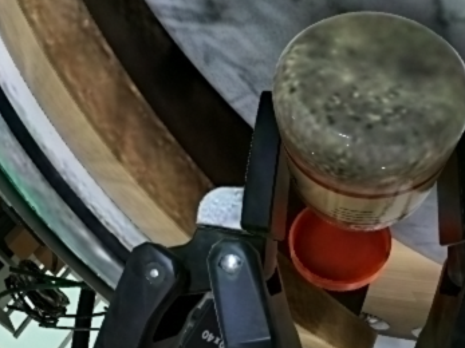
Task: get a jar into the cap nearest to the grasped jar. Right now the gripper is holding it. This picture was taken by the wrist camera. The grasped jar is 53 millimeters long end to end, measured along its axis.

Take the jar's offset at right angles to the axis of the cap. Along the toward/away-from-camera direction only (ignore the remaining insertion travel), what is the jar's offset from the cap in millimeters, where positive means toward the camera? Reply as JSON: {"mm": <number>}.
{"mm": -1.6}
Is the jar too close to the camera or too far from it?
Too far
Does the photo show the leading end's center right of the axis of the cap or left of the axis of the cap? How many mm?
Right, 5.2 mm
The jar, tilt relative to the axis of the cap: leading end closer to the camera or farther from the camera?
Farther
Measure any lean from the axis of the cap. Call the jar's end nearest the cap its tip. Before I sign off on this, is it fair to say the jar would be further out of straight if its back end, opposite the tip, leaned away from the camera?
No
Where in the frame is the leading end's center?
[360, 175]
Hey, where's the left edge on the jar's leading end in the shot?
[300, 169]
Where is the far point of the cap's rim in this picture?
[344, 199]
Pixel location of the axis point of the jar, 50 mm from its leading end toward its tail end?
[375, 76]
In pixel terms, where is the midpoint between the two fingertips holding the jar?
[366, 105]
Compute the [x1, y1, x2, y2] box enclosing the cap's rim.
[292, 200, 388, 280]
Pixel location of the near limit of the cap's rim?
[336, 281]
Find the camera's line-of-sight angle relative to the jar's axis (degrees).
26 degrees
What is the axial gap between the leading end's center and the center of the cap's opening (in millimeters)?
43.5 mm
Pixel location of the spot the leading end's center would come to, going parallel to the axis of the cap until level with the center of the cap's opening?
[353, 235]
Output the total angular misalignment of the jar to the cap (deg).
12 degrees
